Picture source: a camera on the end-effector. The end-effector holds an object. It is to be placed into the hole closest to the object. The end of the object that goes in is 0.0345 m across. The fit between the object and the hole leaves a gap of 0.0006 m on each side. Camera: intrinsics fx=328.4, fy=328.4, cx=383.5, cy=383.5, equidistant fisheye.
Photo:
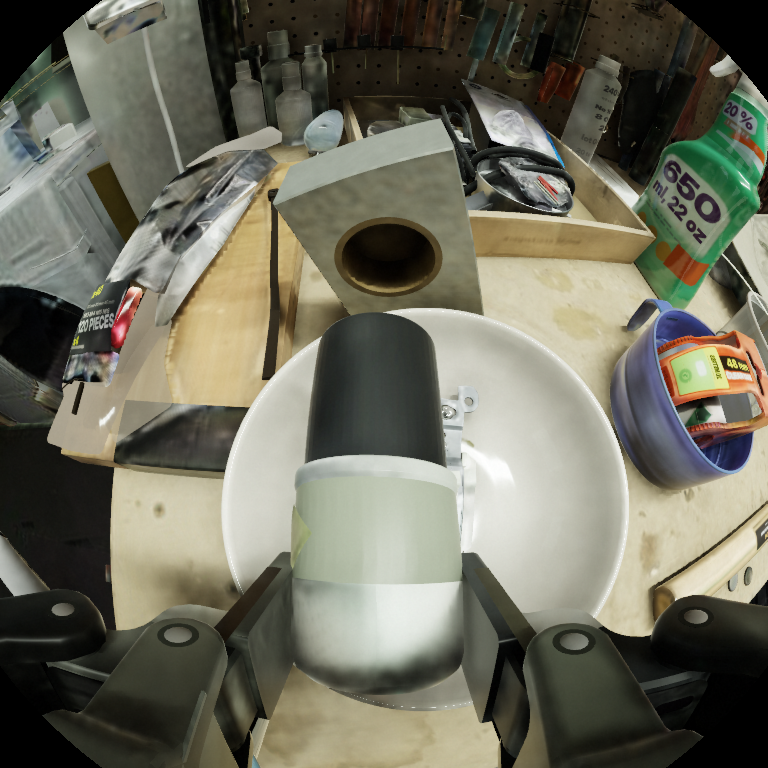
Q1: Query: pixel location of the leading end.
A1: (376, 349)

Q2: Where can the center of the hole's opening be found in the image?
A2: (388, 261)

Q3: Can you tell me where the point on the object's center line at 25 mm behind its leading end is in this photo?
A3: (375, 428)

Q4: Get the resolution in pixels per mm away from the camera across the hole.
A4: 1.9

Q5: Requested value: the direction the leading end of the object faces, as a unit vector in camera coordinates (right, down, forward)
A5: [0.00, -0.85, 0.53]

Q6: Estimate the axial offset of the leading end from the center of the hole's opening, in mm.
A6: 42 mm

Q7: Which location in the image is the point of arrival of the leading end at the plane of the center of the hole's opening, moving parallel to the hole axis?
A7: (377, 254)

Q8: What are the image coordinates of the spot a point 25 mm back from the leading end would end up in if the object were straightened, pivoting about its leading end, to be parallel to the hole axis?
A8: (375, 431)

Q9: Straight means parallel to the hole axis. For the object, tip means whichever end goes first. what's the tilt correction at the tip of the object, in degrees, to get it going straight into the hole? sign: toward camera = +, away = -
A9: +5°

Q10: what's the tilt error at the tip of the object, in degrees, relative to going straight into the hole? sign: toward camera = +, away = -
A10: -5°

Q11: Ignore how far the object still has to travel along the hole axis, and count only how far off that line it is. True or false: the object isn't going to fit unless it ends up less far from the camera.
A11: False

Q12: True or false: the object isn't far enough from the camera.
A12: True

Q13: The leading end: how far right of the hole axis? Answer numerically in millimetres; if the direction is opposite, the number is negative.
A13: -4

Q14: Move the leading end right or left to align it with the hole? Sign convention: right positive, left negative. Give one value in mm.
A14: +4
